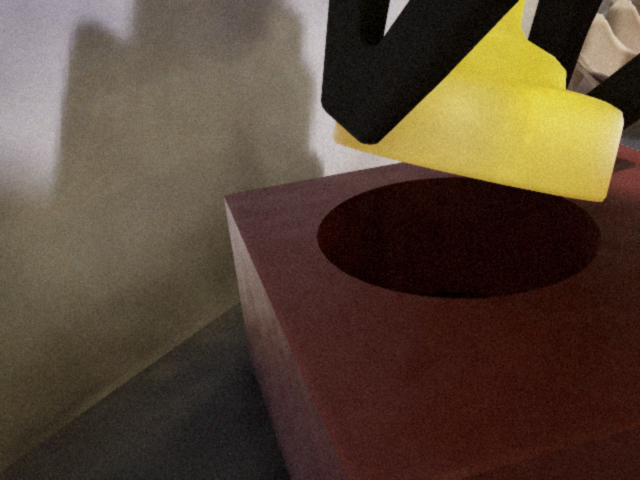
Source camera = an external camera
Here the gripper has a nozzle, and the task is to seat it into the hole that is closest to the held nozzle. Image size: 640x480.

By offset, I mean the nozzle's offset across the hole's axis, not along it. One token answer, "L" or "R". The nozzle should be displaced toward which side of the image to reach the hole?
L
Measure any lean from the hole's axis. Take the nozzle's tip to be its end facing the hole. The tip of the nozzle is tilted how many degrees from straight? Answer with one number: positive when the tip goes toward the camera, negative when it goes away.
+17°
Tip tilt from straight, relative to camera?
17° toward the camera.
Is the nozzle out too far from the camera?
Yes
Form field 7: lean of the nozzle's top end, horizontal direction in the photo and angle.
Right, 14°
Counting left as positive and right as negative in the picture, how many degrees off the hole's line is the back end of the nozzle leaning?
-14°
